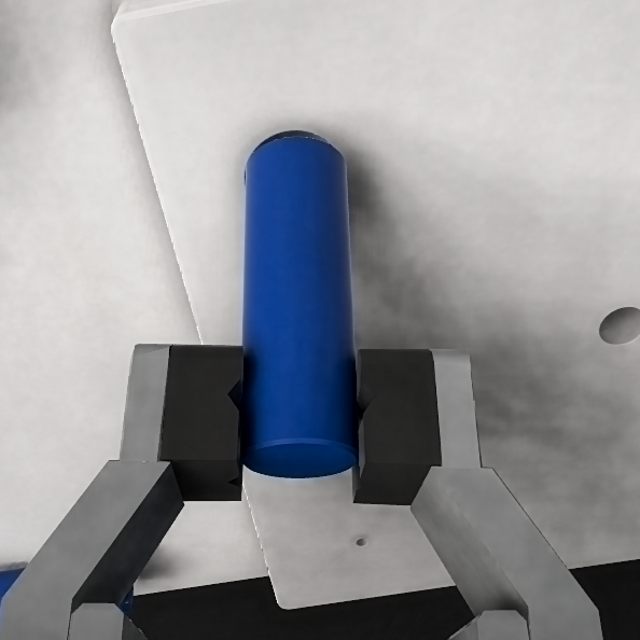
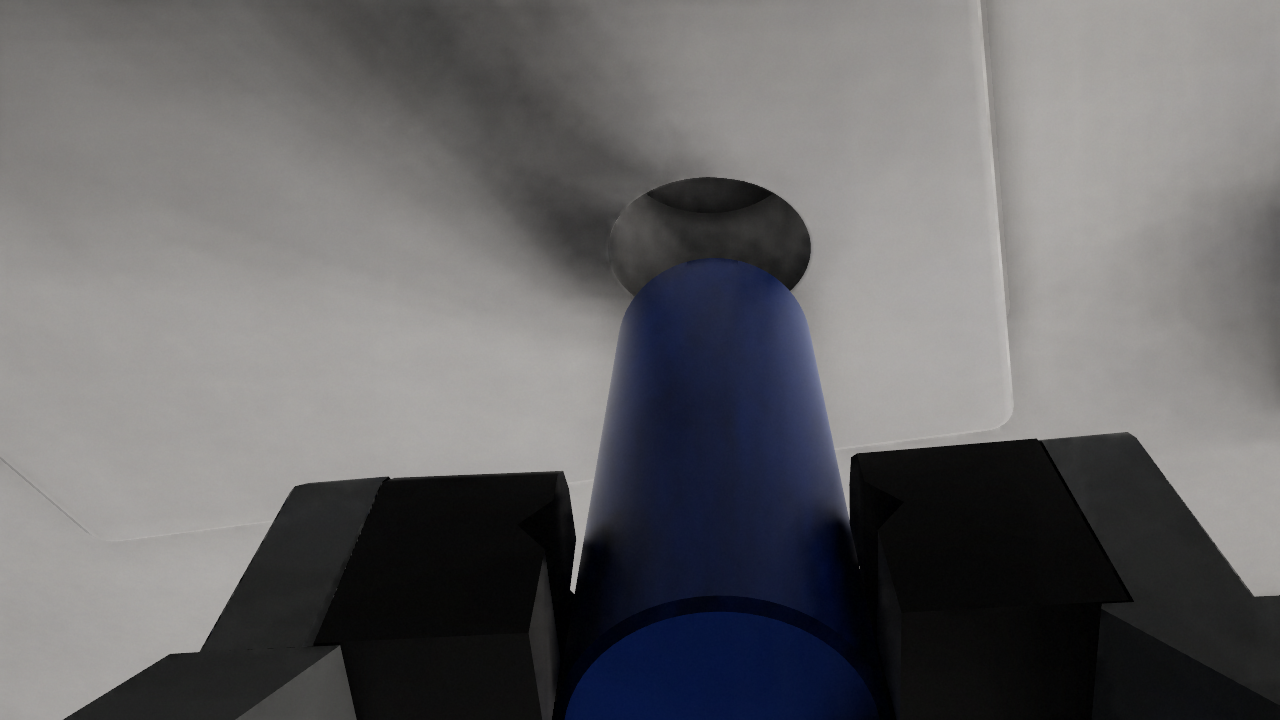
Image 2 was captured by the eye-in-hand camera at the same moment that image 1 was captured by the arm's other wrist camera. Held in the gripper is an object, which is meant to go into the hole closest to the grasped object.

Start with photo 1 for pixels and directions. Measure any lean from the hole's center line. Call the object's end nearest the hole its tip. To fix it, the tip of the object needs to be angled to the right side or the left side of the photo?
It needs to be angled to the left side.
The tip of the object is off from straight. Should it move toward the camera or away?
away
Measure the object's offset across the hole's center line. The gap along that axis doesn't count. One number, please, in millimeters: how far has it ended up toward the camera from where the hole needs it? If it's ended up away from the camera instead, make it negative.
+4.8 mm
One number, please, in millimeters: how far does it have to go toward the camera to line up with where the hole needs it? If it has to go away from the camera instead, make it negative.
-4.8 mm
